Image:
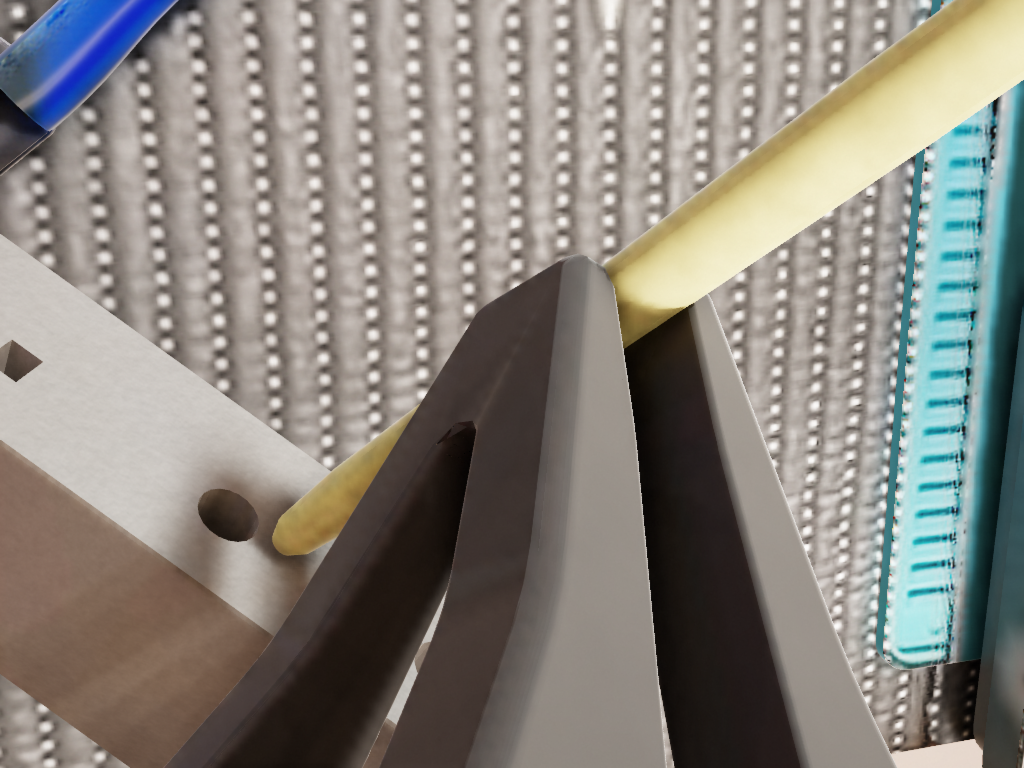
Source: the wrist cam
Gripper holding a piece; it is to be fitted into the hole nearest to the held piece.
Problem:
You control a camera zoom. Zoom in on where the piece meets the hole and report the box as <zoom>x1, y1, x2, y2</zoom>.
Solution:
<zoom>120, 360, 400, 640</zoom>
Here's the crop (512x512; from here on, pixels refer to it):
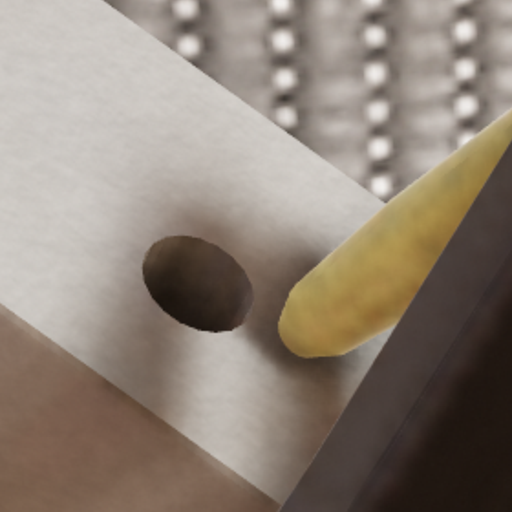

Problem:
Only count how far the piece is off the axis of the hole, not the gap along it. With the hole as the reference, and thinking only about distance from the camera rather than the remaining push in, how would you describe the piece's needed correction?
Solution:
Further from the camera

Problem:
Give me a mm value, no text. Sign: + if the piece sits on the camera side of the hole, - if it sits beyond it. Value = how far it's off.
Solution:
1.2

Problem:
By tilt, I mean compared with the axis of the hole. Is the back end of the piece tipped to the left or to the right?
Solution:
right

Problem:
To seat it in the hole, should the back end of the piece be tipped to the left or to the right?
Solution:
left

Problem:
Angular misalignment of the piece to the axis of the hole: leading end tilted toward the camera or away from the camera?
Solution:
away

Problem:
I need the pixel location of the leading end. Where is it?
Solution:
(299, 334)

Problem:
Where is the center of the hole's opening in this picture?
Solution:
(198, 283)

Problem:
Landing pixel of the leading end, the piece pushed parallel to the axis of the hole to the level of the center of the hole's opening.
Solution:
(291, 348)

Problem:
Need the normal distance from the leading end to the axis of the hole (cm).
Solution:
0.70 cm
